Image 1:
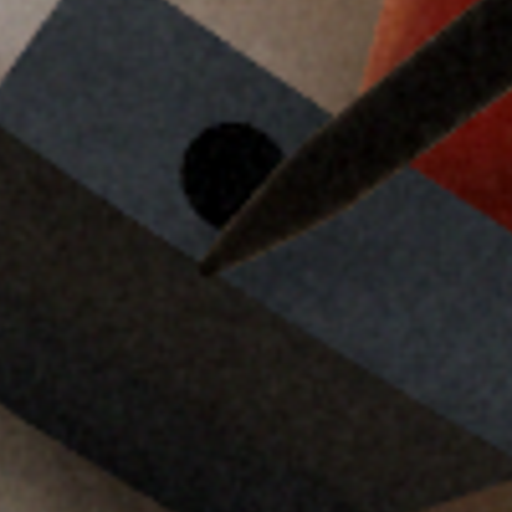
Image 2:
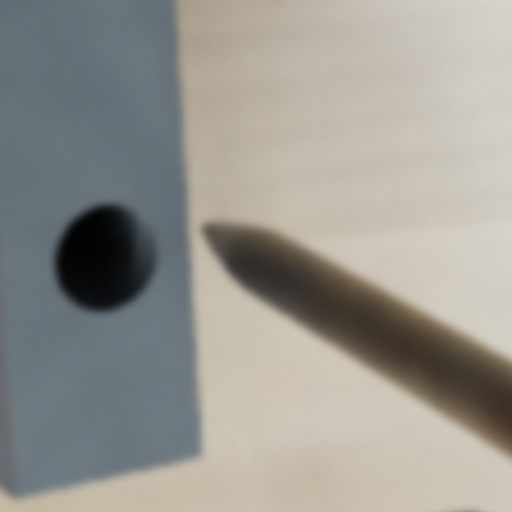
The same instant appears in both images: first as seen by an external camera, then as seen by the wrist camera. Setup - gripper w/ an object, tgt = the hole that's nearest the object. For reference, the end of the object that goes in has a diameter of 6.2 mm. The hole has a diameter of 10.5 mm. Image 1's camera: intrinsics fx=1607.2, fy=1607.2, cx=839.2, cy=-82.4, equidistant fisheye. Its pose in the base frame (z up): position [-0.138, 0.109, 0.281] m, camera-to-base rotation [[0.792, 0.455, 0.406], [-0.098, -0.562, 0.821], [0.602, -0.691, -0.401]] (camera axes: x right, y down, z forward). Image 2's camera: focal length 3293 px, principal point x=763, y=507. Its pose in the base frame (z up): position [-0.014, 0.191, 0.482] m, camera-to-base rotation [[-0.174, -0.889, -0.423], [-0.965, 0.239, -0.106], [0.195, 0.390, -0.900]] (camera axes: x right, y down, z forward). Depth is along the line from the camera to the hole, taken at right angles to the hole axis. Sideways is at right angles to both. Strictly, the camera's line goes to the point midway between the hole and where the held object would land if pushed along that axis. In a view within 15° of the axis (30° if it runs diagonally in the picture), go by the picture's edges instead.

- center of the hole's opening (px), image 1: x=236, y=177
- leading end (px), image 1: x=205, y=268
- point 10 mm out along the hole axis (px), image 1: x=263, y=144
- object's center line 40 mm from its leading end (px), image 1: x=456, y=75
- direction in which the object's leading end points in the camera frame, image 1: [-0.70, 0.48, 0.52]
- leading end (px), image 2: x=209, y=230
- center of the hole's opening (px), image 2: x=106, y=258
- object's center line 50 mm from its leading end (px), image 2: x=349, y=311
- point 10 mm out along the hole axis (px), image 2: x=153, y=285
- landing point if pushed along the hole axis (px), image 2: x=198, y=224
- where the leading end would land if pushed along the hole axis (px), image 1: x=200, y=275
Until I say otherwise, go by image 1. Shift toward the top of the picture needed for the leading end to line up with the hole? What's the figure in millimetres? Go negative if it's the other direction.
9.7
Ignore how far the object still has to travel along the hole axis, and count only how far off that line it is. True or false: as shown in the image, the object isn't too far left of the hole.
False
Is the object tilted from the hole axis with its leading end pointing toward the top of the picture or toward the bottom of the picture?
down
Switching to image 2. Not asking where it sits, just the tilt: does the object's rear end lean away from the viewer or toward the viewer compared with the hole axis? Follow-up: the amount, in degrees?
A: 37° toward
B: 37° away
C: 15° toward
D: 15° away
C
